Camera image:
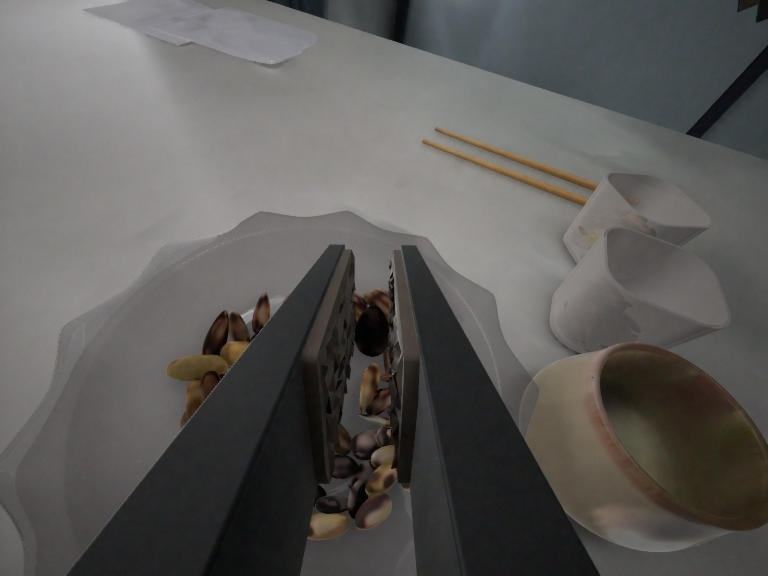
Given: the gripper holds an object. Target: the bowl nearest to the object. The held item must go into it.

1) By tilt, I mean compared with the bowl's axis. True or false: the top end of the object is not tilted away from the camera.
True

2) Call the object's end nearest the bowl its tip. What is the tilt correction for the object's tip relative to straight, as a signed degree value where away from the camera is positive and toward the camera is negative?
-23.7°

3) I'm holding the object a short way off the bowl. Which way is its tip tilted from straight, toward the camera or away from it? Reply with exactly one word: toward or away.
away

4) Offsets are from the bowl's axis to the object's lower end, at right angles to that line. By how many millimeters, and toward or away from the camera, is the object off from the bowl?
7.3 mm toward the camera.

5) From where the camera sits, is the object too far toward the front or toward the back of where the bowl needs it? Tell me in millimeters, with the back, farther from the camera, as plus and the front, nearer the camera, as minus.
-7.3 mm

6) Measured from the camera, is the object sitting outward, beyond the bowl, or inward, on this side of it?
Inward

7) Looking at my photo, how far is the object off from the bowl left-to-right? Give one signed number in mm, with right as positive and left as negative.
+20.1 mm

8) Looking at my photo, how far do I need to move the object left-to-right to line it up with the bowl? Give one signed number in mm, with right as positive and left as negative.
-20.1 mm

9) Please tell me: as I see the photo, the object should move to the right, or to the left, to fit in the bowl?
To the left
